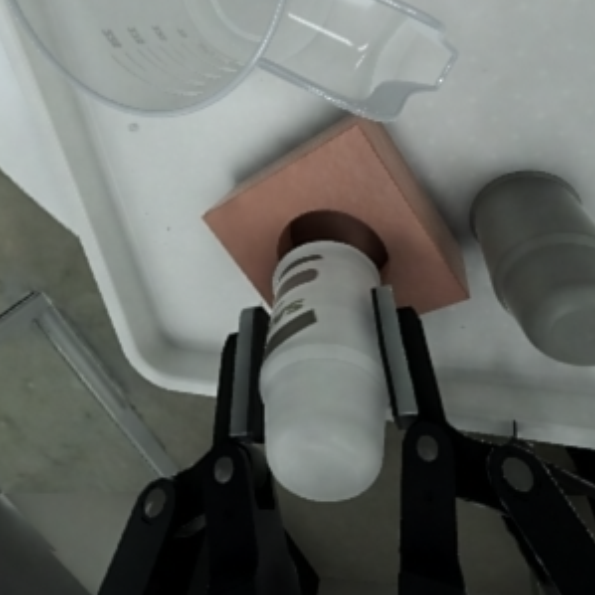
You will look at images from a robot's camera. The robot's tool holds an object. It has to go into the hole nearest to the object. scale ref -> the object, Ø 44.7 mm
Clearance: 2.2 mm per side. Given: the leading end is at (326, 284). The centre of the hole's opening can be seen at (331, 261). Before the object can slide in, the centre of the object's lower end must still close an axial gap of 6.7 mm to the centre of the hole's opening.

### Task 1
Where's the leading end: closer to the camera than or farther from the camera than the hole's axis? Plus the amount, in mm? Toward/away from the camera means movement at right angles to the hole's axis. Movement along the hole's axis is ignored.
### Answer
6.9 mm farther
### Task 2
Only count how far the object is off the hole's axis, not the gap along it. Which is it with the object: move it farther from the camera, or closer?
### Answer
Move it closer to the camera, 6.9 mm.
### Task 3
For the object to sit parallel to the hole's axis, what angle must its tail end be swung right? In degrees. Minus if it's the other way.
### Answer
-12
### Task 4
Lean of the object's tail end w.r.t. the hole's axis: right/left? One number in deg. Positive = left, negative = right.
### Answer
-12
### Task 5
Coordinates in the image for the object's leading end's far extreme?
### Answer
(313, 322)
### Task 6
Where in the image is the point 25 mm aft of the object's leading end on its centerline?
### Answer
(325, 329)
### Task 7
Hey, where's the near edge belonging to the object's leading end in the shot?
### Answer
(341, 241)
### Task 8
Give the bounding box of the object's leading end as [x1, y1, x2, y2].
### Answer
[274, 239, 379, 324]
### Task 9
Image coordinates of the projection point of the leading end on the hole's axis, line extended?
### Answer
(327, 270)
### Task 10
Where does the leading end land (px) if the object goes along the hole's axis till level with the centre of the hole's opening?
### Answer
(329, 274)
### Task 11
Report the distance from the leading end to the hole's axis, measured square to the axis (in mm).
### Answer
7.0
